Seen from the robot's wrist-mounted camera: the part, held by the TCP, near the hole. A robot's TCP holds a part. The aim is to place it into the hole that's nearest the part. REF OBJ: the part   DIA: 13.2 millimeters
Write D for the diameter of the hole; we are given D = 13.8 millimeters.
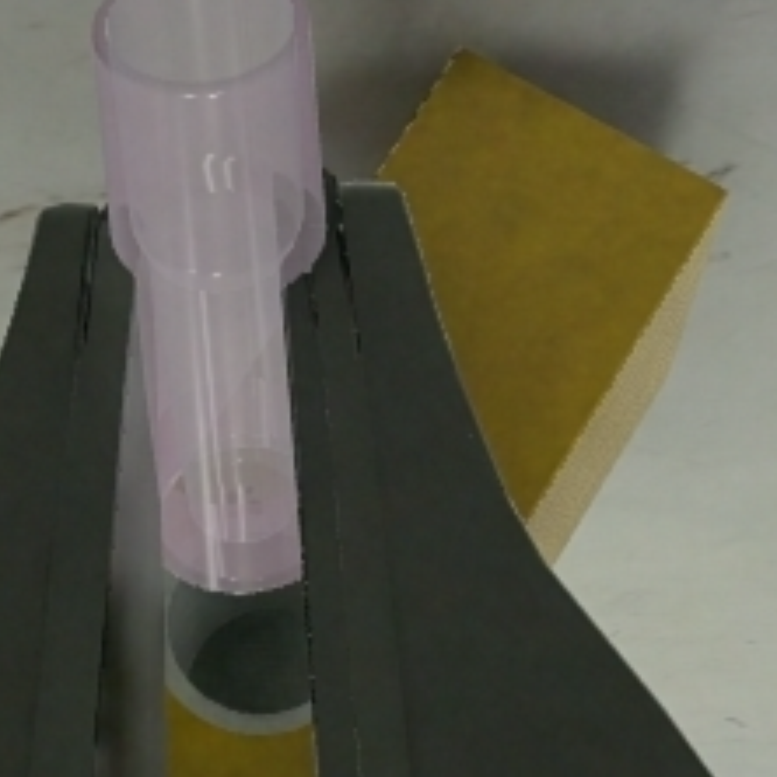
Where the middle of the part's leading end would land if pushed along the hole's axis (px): [260, 622]
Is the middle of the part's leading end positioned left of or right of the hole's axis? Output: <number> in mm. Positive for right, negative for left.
-0.1
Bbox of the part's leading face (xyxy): [140, 437, 347, 595]
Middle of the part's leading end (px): [244, 514]
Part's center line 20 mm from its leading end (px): [224, 290]
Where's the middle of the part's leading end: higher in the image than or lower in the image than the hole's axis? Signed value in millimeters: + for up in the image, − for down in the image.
0.0
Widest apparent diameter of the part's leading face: 208 px
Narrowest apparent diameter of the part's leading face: 157 px
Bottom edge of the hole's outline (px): [261, 714]
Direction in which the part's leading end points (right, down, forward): [0.05, 0.69, 0.72]
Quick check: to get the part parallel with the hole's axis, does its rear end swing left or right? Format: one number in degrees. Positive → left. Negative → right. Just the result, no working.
-1
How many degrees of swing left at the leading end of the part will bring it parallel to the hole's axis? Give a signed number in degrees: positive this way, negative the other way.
+1
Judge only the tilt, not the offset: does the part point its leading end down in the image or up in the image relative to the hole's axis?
Down
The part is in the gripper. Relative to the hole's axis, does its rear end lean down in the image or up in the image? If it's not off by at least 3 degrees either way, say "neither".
Up
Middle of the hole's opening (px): [261, 622]
